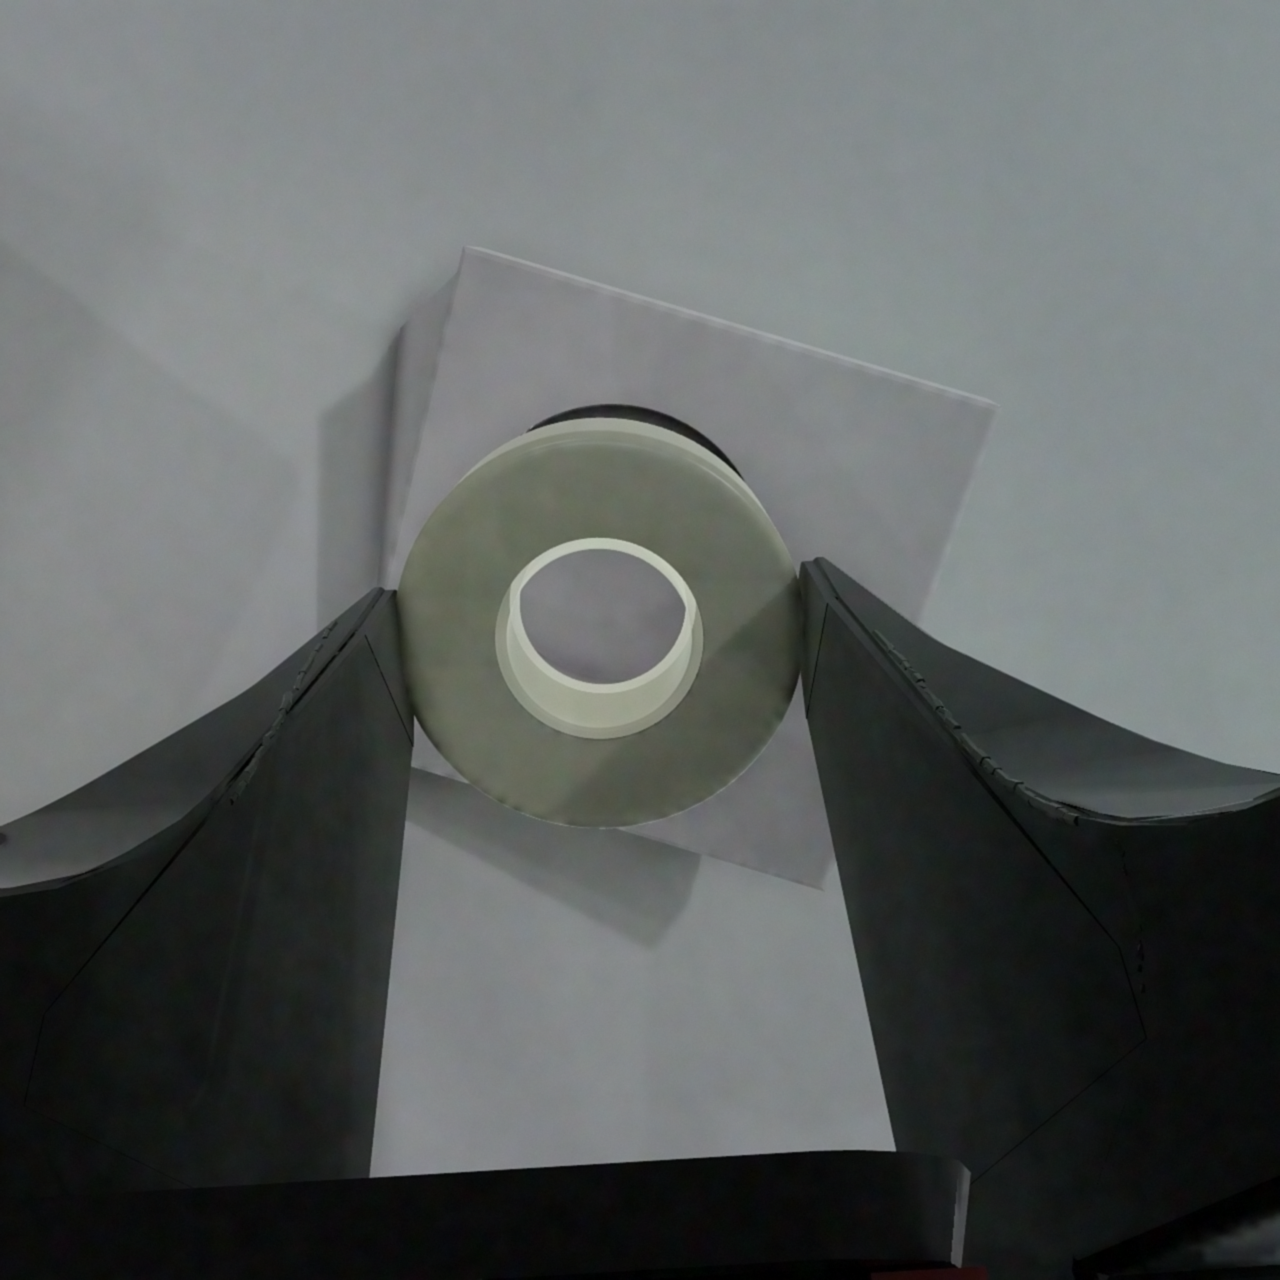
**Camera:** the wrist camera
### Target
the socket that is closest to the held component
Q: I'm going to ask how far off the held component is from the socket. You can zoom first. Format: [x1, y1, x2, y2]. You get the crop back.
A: [280, 160, 1020, 900]
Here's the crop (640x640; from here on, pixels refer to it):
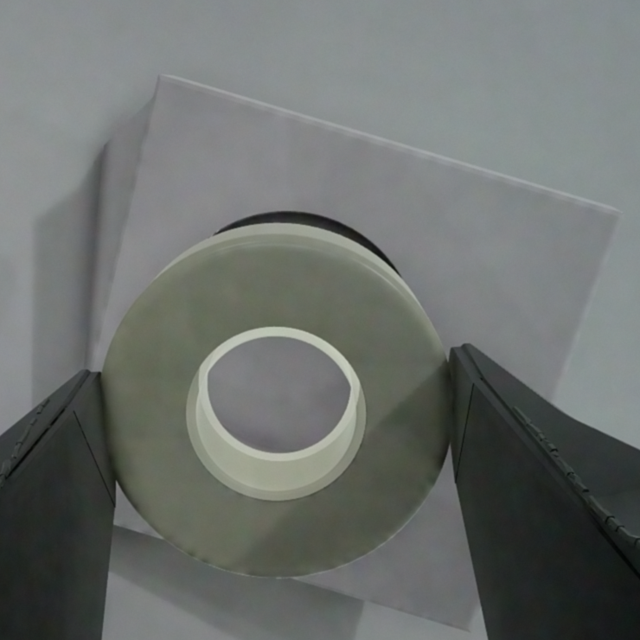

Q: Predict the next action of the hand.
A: Tilt the held component's tail end 6° to the left, pivoting on its leading end. Move the held component 0.5 cm to the left and 0.5 cm toward the bottom of the picture. Then slide it straight in.

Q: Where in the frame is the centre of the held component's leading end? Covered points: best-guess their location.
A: [279, 383]

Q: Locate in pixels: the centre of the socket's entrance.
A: [288, 342]

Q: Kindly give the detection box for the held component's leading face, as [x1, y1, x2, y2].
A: [118, 222, 438, 533]

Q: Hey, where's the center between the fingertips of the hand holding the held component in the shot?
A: [271, 347]

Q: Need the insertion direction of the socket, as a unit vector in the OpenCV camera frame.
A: [0.09, -0.27, 0.96]

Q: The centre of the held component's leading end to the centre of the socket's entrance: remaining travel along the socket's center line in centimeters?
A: Can't tell exactly when looking along the axis: roughly 3.7 to 6 cm. A look from the side would settle it.

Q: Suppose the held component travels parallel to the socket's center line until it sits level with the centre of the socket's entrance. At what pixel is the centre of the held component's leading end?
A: [311, 317]

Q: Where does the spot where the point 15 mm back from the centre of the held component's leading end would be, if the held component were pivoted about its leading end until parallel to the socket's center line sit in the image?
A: [265, 411]

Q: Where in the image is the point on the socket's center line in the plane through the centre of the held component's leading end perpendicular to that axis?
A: [248, 416]
